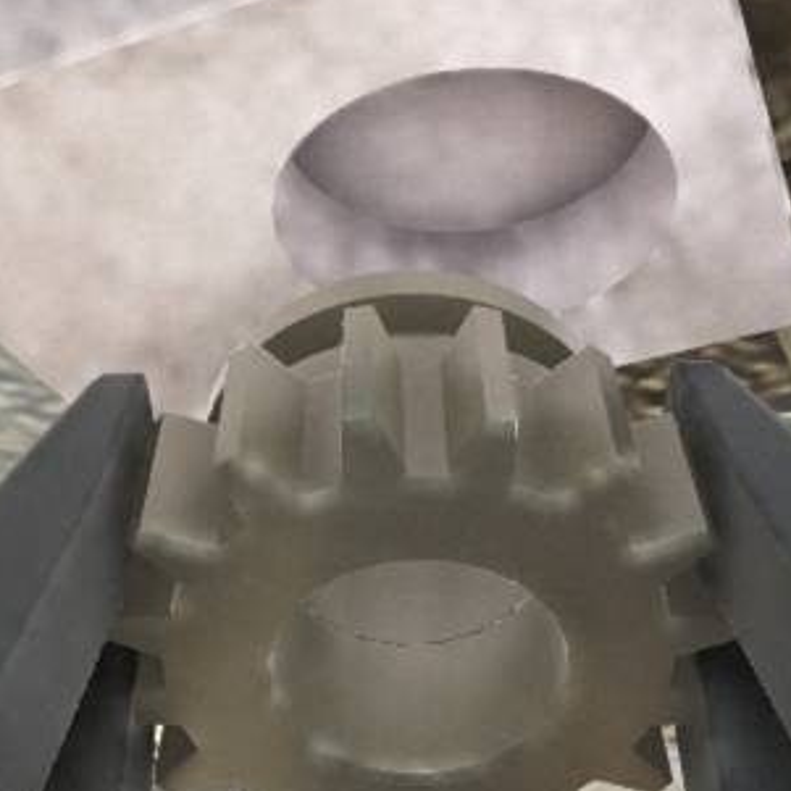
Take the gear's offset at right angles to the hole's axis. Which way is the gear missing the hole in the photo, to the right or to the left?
It's missing it to the left.

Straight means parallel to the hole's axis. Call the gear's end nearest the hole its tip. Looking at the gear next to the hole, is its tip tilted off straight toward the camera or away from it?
Its tip is tilted off away from the camera.

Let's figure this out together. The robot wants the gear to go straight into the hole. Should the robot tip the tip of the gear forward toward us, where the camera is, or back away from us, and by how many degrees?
Forward toward us, 22 degrees.

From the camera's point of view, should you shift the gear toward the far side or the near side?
The near side

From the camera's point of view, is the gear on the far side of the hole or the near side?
The far side

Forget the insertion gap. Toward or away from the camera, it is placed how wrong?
Too far away from the camera
